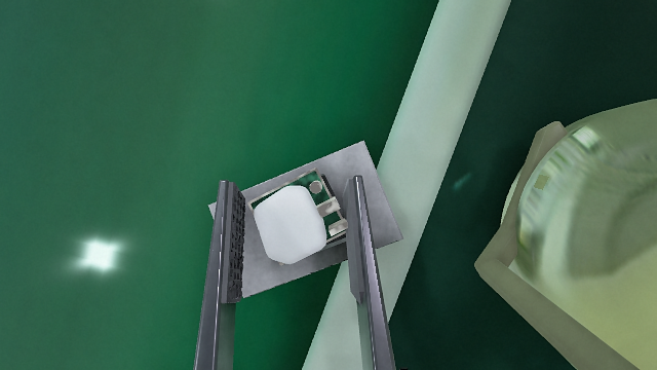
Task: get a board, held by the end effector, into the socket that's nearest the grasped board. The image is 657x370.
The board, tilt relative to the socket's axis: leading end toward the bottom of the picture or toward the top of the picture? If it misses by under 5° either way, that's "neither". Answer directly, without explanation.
neither
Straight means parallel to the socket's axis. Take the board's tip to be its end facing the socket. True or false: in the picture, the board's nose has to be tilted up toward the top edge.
False
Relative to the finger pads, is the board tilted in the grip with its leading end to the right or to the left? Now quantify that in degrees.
5° right
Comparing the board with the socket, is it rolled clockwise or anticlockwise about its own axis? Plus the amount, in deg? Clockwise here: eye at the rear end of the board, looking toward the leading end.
5° anticlockwise
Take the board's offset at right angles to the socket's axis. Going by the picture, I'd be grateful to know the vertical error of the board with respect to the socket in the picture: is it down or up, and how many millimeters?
Up, 2.9 mm
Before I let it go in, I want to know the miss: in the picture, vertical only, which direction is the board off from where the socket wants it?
Up
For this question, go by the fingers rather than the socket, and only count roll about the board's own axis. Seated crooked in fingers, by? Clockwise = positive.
-25°
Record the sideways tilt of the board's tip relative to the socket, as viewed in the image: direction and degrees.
Left, 6°
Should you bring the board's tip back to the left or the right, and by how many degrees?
The right, 6°
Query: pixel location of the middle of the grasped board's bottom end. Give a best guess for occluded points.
(299, 215)
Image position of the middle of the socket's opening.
(303, 219)
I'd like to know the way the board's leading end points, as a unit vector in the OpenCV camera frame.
[0.00, -0.05, 1.00]
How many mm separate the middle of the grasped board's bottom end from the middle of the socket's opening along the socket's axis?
Hard to tell when looking along the axis: probably 0 to 12 mm. A side view would settle it.
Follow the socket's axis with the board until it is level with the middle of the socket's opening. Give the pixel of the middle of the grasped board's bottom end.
(303, 214)
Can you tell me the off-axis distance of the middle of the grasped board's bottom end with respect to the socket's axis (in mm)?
2.9
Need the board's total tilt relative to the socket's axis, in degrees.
7
